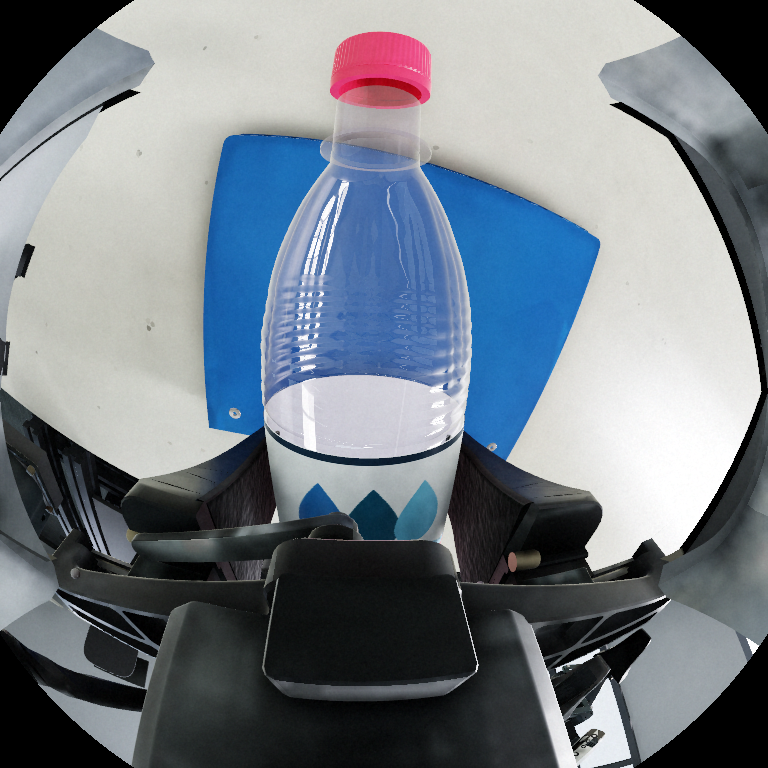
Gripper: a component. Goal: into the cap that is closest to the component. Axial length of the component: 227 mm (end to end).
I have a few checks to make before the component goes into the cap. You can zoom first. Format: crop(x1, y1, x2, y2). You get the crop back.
crop(190, 0, 640, 450)
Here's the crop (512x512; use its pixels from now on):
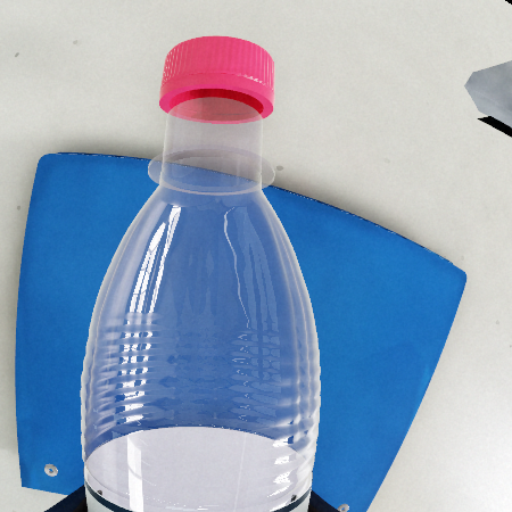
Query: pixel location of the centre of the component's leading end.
(214, 121)
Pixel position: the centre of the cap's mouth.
(216, 106)
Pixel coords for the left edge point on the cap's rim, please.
(168, 105)
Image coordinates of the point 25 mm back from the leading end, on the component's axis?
(209, 201)
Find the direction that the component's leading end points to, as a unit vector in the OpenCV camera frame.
[0.05, -0.95, -0.32]
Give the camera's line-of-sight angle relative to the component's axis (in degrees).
59
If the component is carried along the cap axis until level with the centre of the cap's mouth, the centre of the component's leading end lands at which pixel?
(216, 100)
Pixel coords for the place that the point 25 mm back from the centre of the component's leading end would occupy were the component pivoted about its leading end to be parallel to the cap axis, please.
(208, 205)
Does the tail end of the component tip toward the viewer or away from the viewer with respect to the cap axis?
Toward
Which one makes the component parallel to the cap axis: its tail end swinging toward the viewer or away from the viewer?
Away
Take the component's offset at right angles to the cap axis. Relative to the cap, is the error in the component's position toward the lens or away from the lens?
Toward the lens
